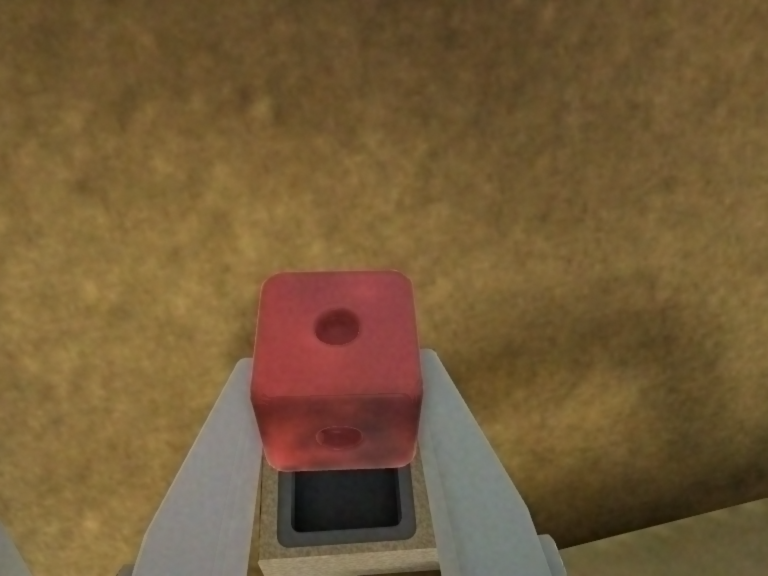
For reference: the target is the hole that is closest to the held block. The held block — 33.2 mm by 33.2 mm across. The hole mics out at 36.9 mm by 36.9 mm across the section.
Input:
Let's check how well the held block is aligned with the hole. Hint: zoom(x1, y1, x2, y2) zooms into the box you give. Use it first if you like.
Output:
zoom(140, 246, 470, 576)
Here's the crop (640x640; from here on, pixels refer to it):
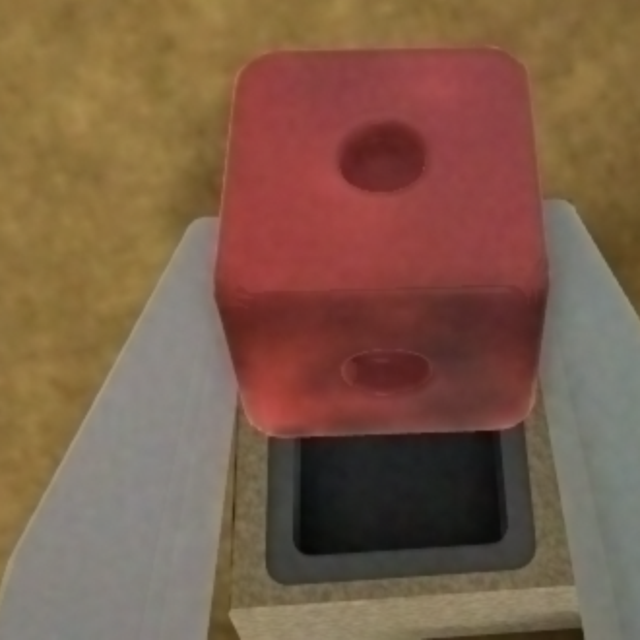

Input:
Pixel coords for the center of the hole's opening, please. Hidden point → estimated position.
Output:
(397, 443)

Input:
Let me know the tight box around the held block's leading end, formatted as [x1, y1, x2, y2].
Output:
[251, 206, 530, 444]

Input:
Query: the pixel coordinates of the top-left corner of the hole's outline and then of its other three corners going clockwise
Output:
(295, 352), (491, 341), (509, 542), (292, 557)

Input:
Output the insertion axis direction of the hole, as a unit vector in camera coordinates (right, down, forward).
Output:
[-0.04, 0.60, 0.80]

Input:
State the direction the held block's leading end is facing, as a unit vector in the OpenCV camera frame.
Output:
[-0.02, 0.66, 0.75]

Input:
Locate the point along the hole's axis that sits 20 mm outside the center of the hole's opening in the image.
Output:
(396, 400)

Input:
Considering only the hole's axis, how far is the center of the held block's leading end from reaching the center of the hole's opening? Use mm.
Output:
74 mm

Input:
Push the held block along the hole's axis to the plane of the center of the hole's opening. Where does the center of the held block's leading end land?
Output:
(396, 501)

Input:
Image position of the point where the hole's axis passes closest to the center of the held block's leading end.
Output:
(392, 242)

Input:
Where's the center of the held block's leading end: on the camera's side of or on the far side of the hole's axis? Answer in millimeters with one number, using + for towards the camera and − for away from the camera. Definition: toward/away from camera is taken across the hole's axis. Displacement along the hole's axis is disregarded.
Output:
+10

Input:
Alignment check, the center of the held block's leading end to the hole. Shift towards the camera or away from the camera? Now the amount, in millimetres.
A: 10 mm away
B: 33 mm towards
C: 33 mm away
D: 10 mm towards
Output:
A

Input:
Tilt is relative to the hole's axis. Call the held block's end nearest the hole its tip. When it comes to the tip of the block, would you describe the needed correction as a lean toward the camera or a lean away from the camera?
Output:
Away

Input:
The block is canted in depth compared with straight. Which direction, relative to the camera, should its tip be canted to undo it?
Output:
Away from the camera

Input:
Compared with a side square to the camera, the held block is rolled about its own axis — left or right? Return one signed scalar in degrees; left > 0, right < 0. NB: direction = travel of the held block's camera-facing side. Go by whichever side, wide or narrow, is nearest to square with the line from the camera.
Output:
+2.7

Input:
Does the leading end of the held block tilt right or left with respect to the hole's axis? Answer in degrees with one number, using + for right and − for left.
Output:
+0.8

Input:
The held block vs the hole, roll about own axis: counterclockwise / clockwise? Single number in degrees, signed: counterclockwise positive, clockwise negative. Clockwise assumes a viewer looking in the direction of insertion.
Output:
-1.7

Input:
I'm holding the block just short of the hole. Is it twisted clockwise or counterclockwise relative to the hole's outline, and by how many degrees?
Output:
Clockwise, 1.7 degrees.

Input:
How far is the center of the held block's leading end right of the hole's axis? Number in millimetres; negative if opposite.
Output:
0

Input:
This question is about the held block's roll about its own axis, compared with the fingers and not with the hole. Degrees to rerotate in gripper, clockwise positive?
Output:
-1.6°

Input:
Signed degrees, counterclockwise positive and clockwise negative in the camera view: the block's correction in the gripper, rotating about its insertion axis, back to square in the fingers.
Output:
1.6°
